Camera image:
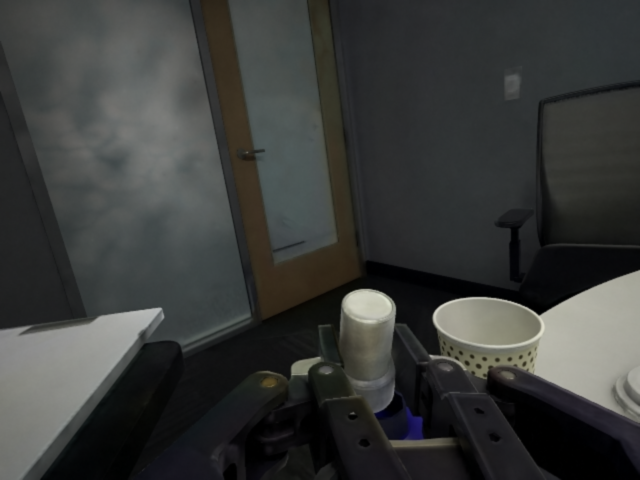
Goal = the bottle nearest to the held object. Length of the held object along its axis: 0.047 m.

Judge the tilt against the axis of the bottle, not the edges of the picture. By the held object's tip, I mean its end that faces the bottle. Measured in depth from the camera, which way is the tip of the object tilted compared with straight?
Away from the camera
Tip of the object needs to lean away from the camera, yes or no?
No
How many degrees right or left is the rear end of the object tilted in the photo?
9° right.
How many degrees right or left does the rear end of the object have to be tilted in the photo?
9° left.
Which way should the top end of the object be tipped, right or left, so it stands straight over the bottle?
It should be tipped left.
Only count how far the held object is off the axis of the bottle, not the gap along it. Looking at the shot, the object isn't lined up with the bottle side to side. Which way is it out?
Left
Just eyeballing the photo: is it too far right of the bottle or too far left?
It's too far left.
